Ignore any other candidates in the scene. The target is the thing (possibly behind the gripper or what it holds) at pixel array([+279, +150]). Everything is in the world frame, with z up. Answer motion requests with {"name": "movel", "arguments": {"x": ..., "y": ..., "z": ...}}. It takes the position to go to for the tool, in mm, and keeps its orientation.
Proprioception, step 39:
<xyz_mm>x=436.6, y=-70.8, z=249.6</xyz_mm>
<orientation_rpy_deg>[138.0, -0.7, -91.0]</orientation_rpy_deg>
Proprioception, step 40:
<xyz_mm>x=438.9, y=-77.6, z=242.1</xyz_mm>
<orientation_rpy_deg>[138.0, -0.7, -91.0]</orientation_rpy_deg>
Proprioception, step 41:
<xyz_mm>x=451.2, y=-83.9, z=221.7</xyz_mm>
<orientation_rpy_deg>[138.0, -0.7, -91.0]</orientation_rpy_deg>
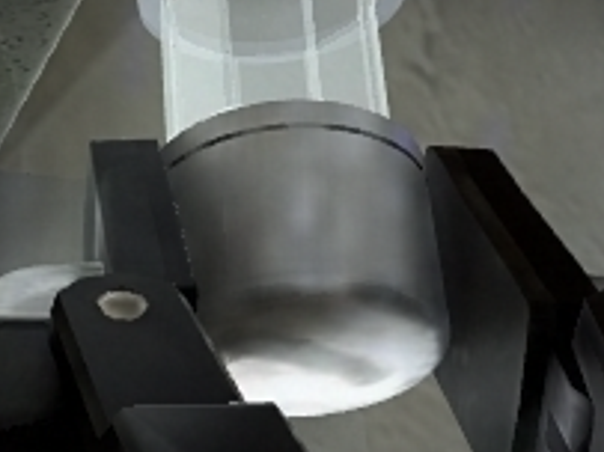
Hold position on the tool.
{"name": "movel", "arguments": {"x": 451.2, "y": -83.9, "z": 221.7}}

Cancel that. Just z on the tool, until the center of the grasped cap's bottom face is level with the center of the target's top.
{"name": "movel", "arguments": {"x": 451.2, "y": -83.9, "z": 217.3}}
